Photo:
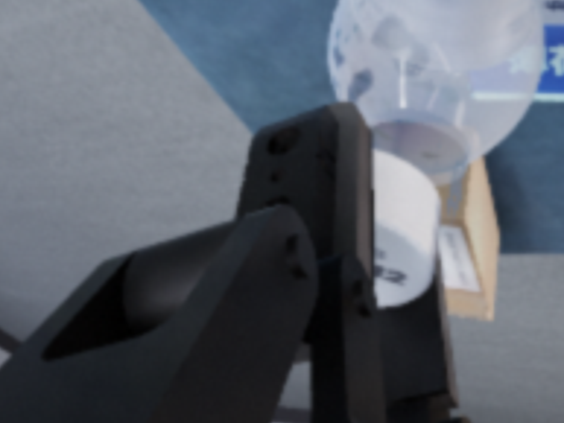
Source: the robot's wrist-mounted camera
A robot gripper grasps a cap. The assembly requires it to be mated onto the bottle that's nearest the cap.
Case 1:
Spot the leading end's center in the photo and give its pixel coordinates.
[367, 194]
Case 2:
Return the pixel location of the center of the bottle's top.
[403, 200]
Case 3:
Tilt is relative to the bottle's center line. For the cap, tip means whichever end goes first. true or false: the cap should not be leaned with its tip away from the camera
true
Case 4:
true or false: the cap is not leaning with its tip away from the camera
false
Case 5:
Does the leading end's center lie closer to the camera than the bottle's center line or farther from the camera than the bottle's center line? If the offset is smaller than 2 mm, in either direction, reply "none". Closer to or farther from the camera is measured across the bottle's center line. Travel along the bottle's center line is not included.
Closer
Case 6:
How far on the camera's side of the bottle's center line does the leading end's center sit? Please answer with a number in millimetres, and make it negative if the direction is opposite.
11.7
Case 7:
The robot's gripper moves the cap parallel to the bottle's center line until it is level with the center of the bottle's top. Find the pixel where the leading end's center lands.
[374, 164]
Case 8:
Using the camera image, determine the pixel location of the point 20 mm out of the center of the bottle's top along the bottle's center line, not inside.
[386, 288]
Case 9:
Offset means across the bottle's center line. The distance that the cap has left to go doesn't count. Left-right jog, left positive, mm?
-7.8 mm
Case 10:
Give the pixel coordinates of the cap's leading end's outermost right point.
[440, 212]
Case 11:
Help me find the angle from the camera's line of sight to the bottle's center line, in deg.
60
